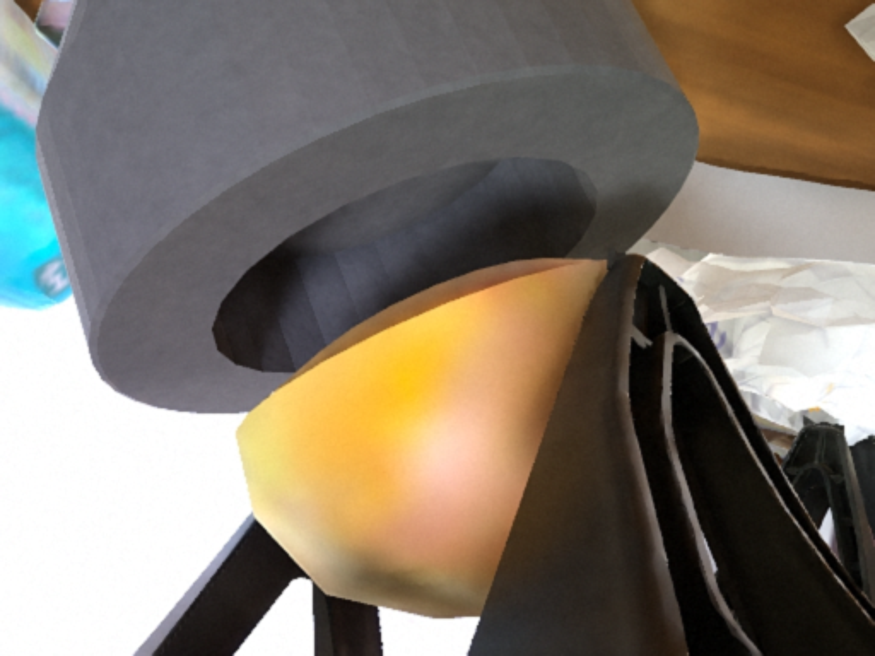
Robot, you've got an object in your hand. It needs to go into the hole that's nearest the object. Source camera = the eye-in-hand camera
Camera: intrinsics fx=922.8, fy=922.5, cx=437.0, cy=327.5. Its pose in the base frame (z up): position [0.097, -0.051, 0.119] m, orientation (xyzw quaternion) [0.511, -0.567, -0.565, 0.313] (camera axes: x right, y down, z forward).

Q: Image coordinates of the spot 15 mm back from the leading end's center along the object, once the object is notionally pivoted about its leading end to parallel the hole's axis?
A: [465, 430]
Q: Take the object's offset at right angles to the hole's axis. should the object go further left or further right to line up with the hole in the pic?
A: further right
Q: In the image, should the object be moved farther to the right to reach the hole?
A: Yes
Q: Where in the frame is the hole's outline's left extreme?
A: [224, 358]
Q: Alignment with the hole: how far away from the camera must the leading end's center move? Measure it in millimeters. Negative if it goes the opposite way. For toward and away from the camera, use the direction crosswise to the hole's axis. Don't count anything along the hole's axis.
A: 9.9
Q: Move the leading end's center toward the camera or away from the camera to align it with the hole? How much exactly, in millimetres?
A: 9.9 mm away
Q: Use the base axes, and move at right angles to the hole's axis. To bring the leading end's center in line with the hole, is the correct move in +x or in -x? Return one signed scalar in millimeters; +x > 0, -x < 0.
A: -10.0
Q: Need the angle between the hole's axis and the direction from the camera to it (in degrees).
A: 68
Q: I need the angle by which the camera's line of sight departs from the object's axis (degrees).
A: 75
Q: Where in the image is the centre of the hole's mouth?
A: [411, 280]
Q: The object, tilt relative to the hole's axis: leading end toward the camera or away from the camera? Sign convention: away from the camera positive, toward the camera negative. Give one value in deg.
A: -4
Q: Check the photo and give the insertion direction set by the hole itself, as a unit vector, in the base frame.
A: [0.00, 0.59, -0.81]
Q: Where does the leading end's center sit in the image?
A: [428, 339]
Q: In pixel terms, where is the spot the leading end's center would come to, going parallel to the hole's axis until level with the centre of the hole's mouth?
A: [395, 260]
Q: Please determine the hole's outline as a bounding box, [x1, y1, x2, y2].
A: [211, 156, 597, 373]
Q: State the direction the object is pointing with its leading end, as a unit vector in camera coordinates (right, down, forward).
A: [-0.41, -0.87, 0.26]
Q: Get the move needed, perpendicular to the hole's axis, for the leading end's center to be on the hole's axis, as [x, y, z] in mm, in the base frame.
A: [-10.0, 0.5, 0.4]
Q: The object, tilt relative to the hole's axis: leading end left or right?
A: Left
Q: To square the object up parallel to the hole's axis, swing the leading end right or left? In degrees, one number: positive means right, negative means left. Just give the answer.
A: 2
